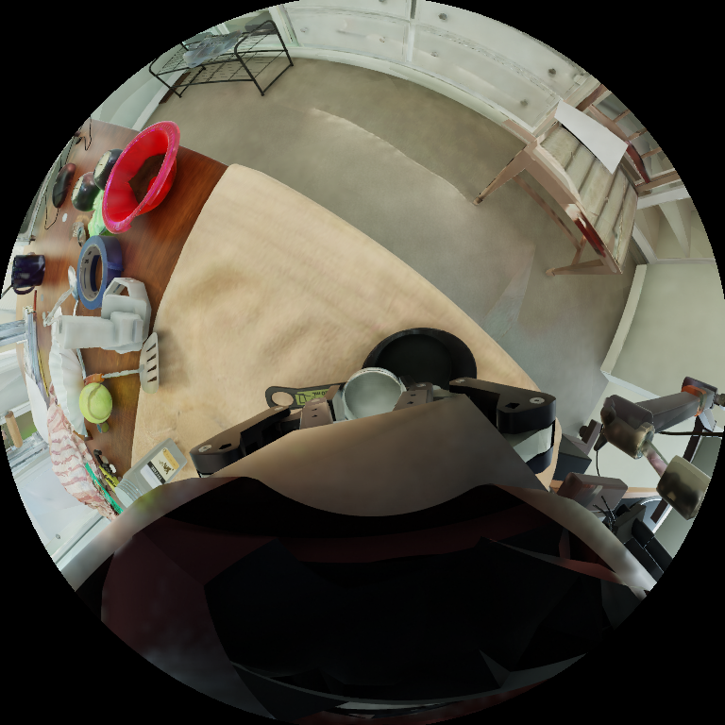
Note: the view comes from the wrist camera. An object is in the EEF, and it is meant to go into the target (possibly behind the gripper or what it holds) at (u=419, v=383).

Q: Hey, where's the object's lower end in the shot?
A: (373, 396)

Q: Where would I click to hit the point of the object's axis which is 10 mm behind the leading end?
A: (373, 401)

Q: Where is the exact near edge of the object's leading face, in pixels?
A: (366, 367)

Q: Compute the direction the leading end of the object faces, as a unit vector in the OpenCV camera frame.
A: [0.06, -0.25, 0.97]

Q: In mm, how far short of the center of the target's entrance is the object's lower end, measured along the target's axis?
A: 14.6 mm

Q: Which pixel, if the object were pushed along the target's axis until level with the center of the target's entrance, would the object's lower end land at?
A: (374, 389)

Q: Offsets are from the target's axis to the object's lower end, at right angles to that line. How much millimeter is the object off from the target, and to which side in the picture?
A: 33.8 mm to the left

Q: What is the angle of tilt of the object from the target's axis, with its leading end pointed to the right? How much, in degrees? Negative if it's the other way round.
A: 0

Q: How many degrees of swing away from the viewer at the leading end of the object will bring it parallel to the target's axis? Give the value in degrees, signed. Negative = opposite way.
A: 1
